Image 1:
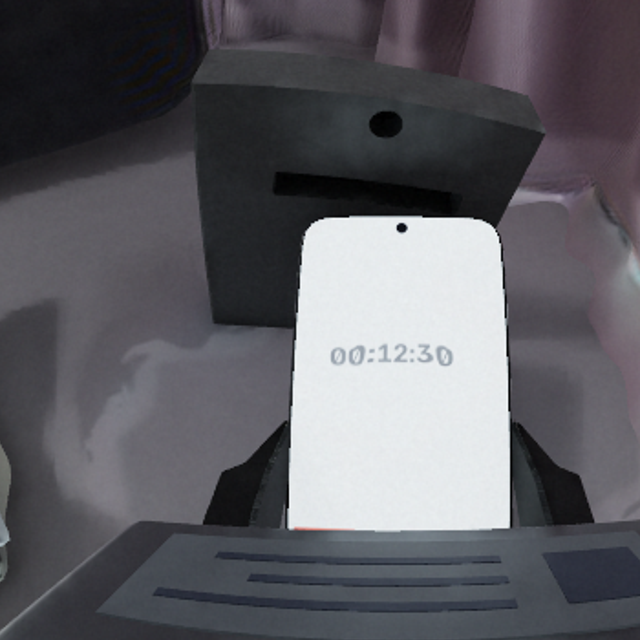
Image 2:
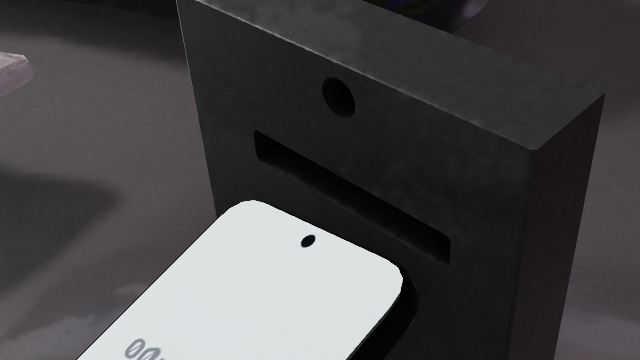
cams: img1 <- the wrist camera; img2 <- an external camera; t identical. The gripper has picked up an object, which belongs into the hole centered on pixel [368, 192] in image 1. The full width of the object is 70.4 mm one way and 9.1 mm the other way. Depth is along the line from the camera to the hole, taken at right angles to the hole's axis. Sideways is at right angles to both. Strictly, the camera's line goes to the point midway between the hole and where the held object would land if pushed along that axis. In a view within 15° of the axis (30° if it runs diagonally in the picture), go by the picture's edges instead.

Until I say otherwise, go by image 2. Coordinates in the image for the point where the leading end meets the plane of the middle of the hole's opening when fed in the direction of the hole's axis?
(373, 204)

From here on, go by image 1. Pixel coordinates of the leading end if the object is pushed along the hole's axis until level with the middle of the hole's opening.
(399, 191)

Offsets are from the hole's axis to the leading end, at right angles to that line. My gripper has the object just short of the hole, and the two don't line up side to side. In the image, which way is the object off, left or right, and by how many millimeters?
Right, 11.4 mm

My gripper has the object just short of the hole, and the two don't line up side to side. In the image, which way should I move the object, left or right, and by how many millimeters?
Left, 11.4 mm

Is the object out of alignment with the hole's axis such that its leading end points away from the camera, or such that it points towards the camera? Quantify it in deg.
towards, 16°

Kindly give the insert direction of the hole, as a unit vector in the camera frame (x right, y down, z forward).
[-0.04, -0.90, 0.44]

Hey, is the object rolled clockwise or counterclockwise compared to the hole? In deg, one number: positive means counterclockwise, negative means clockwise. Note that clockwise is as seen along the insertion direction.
14

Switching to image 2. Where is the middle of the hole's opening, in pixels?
(343, 193)

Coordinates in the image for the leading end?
(331, 236)

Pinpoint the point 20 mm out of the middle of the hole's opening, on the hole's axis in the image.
(291, 231)

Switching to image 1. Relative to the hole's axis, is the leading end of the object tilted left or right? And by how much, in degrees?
right, 4°

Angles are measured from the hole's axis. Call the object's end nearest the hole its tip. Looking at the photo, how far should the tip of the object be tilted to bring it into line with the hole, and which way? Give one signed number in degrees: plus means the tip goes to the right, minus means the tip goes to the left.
-4°

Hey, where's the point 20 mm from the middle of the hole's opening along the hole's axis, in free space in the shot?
(369, 228)

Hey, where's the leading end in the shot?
(401, 220)

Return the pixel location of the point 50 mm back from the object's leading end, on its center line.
(400, 354)

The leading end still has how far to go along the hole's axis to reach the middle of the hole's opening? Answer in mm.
16.4 mm
